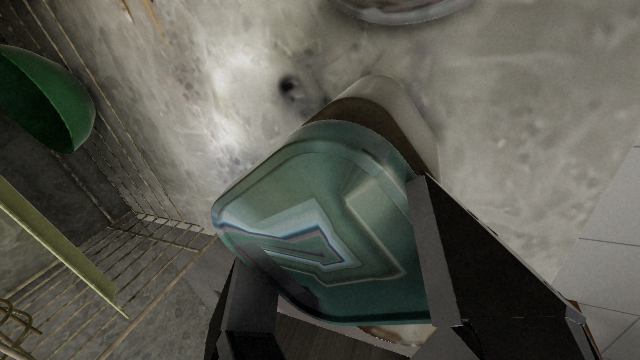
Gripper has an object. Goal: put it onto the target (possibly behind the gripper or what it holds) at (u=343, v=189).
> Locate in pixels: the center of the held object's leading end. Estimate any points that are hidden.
[331, 236]
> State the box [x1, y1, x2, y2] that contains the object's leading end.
[227, 118, 472, 303]
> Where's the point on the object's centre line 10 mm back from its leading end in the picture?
[323, 253]
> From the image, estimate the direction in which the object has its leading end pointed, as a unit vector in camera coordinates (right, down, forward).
[0.36, -0.56, 0.75]
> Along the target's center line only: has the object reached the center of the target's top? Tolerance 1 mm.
no
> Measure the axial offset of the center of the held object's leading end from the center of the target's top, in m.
0.0393 m
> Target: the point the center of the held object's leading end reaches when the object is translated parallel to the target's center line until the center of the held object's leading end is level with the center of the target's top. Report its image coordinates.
[353, 187]
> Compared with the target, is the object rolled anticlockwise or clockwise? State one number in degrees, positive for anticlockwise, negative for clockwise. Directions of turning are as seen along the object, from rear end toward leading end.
1
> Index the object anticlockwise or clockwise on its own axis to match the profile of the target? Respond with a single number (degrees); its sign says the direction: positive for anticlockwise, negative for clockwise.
-1
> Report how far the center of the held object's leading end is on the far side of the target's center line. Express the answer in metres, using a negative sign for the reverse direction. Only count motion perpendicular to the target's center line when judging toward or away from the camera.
-0.0046
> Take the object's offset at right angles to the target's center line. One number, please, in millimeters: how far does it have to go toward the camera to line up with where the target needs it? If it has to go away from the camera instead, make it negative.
-4.6 mm
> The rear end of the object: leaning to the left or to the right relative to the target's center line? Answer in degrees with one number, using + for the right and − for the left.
0
